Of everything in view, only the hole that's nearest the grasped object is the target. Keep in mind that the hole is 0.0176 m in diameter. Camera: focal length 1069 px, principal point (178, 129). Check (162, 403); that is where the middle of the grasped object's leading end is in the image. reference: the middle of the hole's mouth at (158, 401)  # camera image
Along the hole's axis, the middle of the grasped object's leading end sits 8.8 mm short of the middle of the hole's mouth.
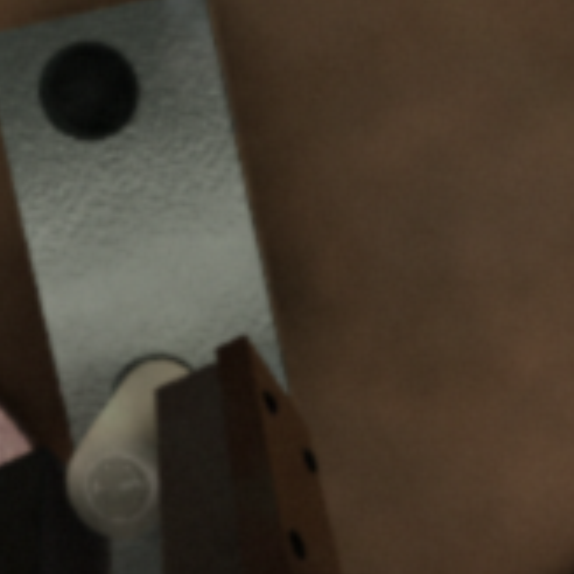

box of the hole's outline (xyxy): [109, 354, 206, 449]
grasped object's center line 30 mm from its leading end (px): (129, 464)
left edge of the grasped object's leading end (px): (119, 392)
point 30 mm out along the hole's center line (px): (143, 471)
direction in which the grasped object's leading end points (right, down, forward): [0.14, -0.04, 0.99]
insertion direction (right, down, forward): [0.06, -0.10, 0.99]
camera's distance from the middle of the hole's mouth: 19.9 cm
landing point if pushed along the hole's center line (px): (165, 385)

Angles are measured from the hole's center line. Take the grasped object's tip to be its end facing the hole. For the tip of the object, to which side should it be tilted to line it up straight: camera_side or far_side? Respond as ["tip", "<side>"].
["tip", "camera_side"]

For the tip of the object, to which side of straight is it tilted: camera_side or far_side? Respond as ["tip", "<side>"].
["tip", "far_side"]

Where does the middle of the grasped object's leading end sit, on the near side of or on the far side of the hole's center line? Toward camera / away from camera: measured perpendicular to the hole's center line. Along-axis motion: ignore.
near side

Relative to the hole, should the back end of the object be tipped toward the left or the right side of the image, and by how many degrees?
Toward the right side, 5 degrees

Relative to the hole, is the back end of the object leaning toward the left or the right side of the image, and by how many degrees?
Toward the left side, 5 degrees
